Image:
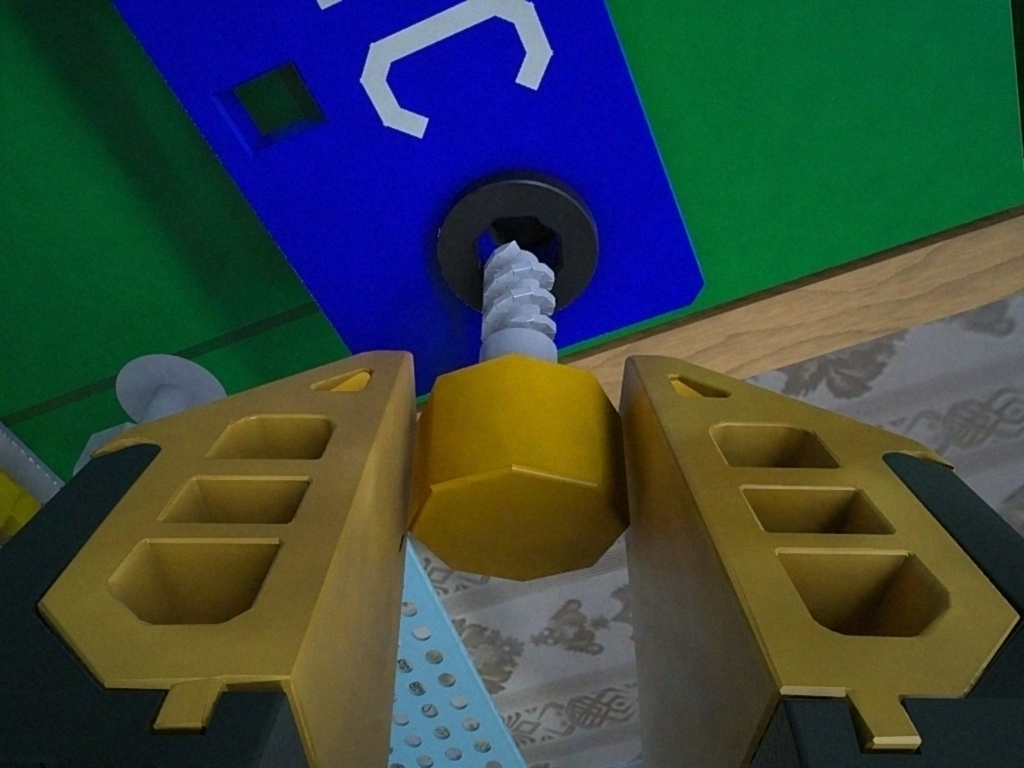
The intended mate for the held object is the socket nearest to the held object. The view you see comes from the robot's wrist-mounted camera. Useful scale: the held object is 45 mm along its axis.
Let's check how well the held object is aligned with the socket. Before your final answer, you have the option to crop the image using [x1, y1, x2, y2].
[320, 200, 690, 570]
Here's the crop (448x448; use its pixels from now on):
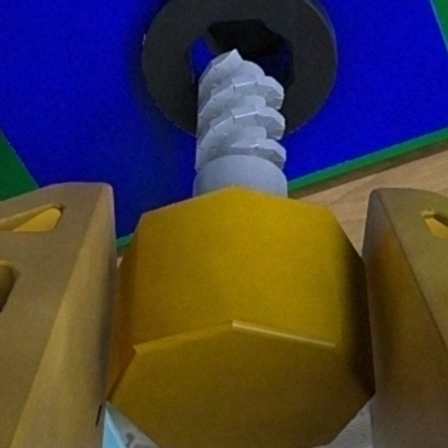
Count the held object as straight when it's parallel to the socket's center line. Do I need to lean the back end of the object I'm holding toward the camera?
Yes.
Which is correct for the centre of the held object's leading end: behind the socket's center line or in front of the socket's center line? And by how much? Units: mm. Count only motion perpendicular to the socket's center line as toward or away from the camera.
Behind, 0.3 mm
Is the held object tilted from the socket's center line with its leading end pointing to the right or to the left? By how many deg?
Left, 0.5°
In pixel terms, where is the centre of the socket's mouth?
[239, 66]
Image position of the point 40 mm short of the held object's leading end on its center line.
[240, 358]
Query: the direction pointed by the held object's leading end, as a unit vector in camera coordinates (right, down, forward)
[0.01, -0.77, 0.63]
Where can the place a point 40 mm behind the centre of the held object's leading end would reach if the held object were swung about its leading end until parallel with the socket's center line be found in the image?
[237, 303]
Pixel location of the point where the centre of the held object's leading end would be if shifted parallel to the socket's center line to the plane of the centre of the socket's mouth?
[240, 68]
